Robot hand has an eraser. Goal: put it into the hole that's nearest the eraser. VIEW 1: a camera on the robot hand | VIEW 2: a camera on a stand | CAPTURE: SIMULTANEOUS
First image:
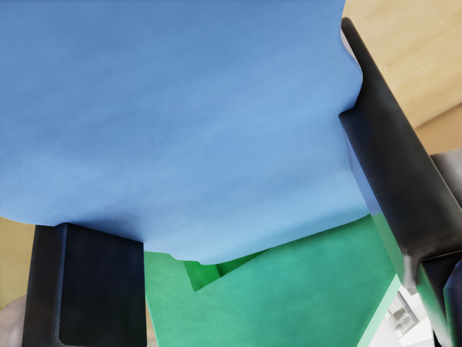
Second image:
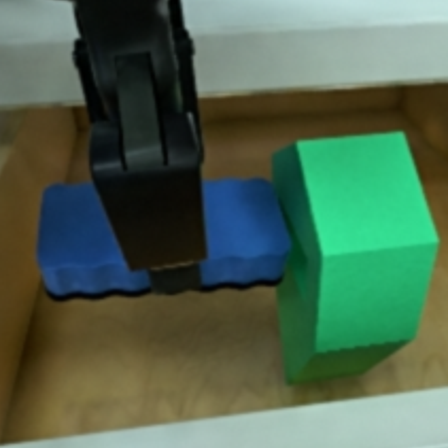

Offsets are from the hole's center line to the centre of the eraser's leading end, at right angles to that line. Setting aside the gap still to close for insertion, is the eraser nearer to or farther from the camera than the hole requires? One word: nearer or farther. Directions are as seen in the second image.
farther

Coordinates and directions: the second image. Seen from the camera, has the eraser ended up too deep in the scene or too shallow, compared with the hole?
Too deep

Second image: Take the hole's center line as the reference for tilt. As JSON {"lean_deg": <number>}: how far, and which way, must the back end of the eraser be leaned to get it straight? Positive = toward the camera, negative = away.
{"lean_deg": -4}

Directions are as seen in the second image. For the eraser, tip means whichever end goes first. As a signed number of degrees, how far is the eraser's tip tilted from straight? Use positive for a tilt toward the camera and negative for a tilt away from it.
-4°

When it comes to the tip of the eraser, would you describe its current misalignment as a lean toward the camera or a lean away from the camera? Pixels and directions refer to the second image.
Away

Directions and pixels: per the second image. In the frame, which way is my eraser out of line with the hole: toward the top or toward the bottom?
top

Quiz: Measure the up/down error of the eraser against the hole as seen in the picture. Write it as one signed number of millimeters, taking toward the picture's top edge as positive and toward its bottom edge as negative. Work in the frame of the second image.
+8 mm

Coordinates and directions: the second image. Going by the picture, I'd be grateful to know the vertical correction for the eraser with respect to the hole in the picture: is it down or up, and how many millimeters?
Down, 8 mm

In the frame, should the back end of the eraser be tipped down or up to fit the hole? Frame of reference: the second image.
down

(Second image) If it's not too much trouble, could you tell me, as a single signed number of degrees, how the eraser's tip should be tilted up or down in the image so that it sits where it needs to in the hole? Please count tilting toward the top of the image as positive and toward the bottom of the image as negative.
+3°
